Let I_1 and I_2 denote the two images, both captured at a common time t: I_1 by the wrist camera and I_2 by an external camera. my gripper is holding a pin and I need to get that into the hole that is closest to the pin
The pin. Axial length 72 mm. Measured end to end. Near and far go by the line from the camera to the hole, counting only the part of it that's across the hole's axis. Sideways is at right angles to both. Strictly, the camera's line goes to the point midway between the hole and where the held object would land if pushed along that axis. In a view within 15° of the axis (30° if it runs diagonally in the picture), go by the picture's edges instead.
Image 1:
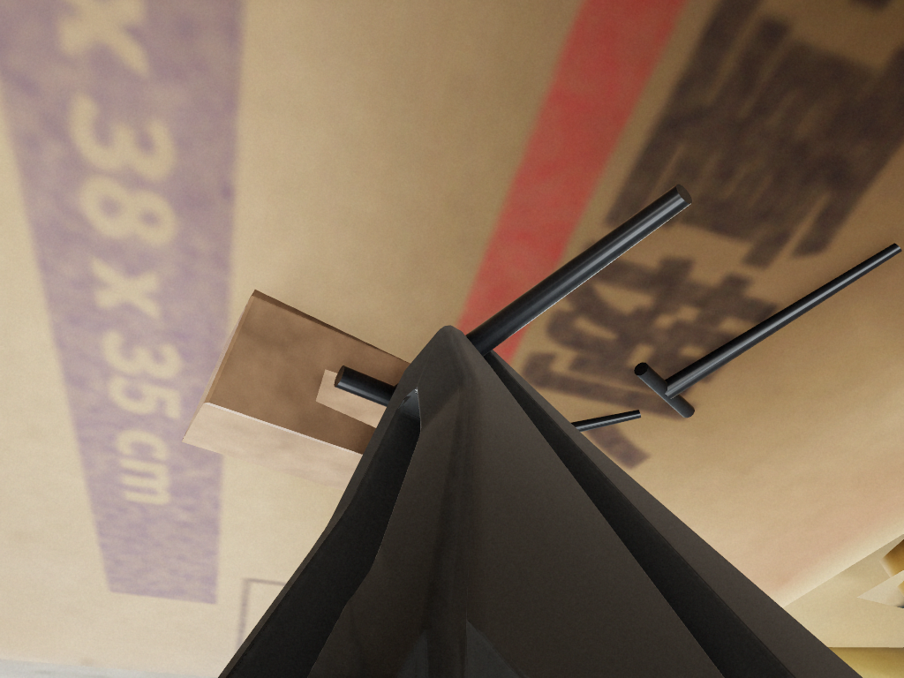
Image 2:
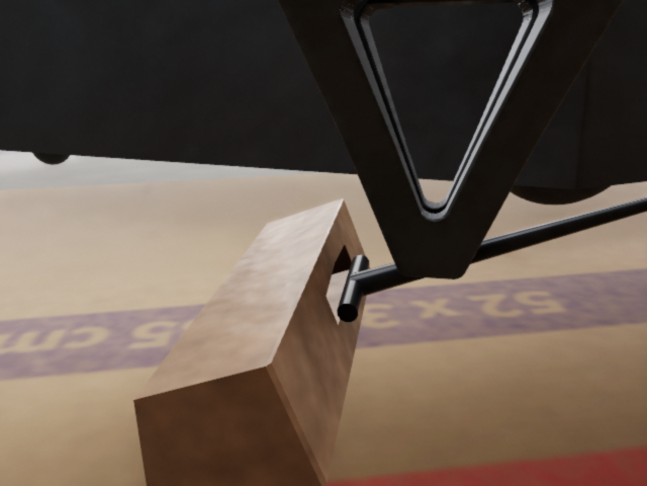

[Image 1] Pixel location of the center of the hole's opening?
[388, 411]
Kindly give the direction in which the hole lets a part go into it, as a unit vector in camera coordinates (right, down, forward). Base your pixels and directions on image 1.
[-0.54, 0.42, 0.73]
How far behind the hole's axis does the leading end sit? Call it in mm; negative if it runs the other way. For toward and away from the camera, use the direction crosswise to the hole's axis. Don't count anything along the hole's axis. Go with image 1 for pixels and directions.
2.0
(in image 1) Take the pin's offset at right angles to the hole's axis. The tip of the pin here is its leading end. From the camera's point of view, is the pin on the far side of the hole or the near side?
The far side
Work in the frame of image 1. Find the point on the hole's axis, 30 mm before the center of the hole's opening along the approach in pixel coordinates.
[467, 355]
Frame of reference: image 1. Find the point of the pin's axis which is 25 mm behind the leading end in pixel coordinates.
[457, 357]
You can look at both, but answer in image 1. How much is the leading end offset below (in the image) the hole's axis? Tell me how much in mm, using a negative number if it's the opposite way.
-0.6
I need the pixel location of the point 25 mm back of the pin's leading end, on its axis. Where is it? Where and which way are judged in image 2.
[445, 260]
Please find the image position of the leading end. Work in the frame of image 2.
[345, 288]
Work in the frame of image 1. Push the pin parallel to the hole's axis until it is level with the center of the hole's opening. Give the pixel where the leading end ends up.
[393, 404]
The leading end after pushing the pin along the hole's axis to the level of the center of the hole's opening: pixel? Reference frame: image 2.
[343, 288]
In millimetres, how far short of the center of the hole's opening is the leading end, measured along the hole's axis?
0.4 mm
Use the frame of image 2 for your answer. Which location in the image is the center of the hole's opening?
[341, 280]
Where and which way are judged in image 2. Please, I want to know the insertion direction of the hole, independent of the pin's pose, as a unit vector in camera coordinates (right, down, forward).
[-0.92, 0.28, 0.28]
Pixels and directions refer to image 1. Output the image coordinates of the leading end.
[394, 403]
